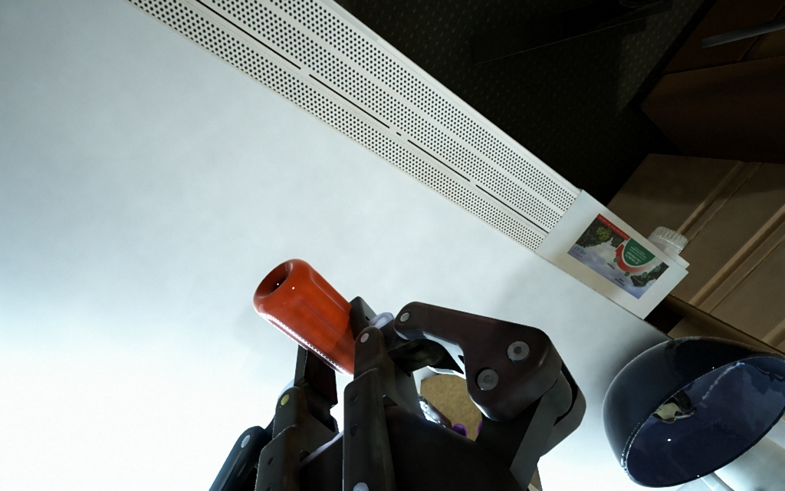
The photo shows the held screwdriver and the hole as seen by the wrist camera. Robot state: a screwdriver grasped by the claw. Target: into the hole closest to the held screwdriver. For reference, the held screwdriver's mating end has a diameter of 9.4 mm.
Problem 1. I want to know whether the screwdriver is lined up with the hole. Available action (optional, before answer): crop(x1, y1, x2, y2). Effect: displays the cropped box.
crop(410, 370, 510, 470)
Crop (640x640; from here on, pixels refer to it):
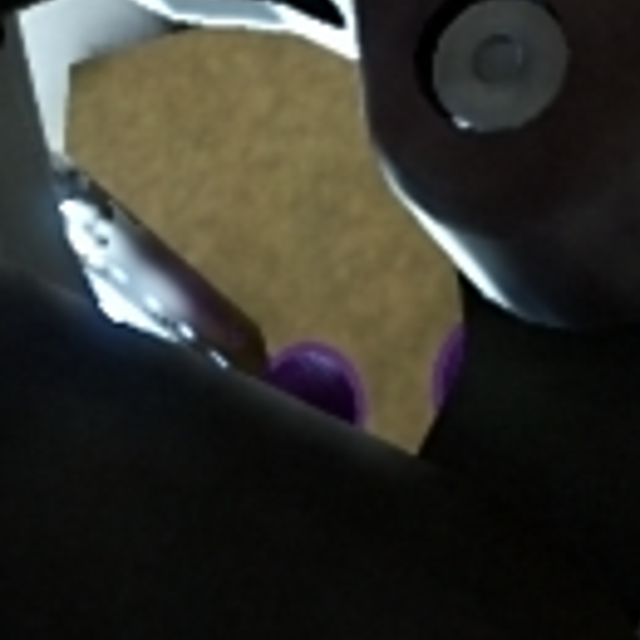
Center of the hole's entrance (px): [303, 419]
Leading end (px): [270, 389]
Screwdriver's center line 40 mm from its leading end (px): [118, 261]
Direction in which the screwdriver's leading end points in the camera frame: [0.52, 0.68, 0.51]
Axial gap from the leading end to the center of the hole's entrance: 6.5 mm
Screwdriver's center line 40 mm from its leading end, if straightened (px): [78, 235]
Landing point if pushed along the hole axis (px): [299, 412]
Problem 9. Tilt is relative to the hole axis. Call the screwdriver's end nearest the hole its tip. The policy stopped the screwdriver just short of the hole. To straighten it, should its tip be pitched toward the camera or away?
Its tip should be pitched toward the camera.
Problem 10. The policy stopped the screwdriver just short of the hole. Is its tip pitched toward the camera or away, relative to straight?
Its tip is pitched away from the camera.
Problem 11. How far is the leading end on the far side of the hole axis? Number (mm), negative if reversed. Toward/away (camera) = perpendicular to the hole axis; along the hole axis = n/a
0.9
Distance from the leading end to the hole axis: 0.9 mm
